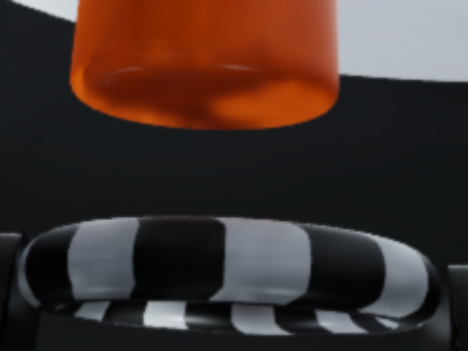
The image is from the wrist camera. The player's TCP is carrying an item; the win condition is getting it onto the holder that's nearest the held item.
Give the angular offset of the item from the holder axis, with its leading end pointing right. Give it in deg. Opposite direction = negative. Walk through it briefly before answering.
Leading end at (231, 249)
10 mm back along its center line: (228, 319)
If it were straight, that would be at (229, 319)
The difference has a component of 1.2 px left
At about 6.92 px/mm, that's 1.2 / 6.92 = 0.2 mm
Its back end leans asin(0.2 / 10) = 1° that way, so its leading end points right
So: +1

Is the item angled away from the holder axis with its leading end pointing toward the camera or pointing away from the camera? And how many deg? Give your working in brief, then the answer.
If it were straight, the item would be seen about 86° from end-on
It's seen about 81° from end-on
Its back end leans 86 - 81 = 5° toward the camera, so its leading end points away from the camera
So: 5° away

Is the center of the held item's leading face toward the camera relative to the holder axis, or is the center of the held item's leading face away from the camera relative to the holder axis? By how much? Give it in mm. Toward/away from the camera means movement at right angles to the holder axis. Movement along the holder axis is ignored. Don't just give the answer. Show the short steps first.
Leading end at (231, 249), holder at (203, 108)
Gap along the axis ≈ 20.4 mm
Pushed straight on, it lands at (236, 114)
Its miss has a component of 4.8 px away from the camera
Scale that way ≈ 1.49 px/mm
Offset = 4.8 / 1.49 = 3.2 mm
So: 3.2 mm away

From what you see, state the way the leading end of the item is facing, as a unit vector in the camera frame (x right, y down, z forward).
[0.06, -0.93, 0.35]

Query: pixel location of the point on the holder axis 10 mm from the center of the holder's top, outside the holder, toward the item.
(200, 174)

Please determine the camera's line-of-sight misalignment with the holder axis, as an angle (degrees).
77

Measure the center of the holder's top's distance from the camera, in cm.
13.5 cm
